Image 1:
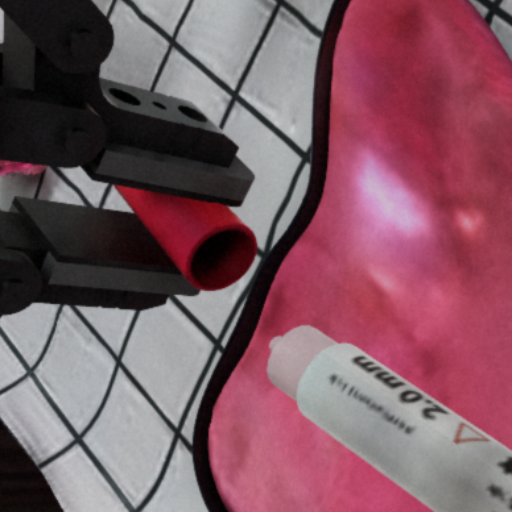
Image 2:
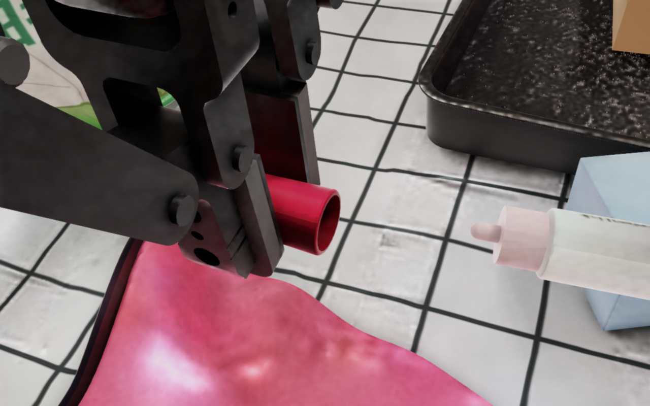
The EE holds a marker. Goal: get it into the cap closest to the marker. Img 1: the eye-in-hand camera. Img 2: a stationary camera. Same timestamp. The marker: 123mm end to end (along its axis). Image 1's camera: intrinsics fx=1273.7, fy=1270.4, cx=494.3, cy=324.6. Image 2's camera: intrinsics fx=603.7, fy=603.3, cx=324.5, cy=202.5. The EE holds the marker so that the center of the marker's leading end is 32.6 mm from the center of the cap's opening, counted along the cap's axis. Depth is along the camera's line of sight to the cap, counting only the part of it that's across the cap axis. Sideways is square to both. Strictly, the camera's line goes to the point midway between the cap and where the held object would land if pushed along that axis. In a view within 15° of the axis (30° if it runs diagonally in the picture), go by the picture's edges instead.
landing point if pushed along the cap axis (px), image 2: [329, 192]
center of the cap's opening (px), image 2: [329, 223]
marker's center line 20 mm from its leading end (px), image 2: [567, 247]
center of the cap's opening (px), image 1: [222, 258]
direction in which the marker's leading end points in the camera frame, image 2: [-0.97, -0.18, 0.15]
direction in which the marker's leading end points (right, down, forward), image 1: [-0.72, -0.44, 0.53]
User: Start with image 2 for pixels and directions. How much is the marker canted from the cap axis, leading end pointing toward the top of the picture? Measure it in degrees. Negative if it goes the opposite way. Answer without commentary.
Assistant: -4
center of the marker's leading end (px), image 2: [470, 229]
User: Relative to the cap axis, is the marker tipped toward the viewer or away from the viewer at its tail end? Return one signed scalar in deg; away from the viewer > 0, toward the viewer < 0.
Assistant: 9
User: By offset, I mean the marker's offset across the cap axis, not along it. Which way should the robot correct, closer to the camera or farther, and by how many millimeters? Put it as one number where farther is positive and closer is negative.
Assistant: +6.2 mm
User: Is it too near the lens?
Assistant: Yes
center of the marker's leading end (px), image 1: [273, 341]
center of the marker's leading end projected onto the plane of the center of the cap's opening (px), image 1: [188, 245]
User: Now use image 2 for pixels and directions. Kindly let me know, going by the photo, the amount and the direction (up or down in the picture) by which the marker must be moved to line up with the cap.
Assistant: Down, 6.9 mm
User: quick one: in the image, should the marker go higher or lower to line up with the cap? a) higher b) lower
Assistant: b
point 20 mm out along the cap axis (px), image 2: [409, 245]
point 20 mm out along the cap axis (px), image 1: [272, 314]
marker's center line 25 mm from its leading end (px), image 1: [365, 406]
